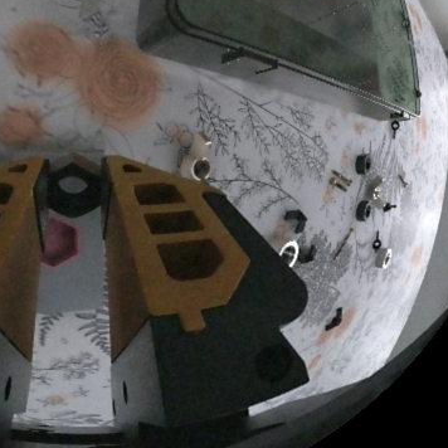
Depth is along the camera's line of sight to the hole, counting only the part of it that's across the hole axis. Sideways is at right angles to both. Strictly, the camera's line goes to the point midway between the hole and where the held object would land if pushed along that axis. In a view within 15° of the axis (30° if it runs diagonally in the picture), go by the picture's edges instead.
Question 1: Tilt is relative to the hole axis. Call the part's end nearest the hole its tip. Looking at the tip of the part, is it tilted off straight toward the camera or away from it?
Toward

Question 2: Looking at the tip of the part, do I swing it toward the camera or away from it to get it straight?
Away

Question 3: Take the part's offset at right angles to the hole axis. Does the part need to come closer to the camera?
No.

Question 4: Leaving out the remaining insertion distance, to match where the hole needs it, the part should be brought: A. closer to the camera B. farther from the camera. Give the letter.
B

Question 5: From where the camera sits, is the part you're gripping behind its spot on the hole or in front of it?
In front

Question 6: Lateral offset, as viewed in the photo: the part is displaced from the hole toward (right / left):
Right

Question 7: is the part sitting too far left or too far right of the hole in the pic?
too far right

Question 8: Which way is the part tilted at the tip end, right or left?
Right

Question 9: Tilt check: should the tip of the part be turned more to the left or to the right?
left

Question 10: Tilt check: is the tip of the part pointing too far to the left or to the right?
right
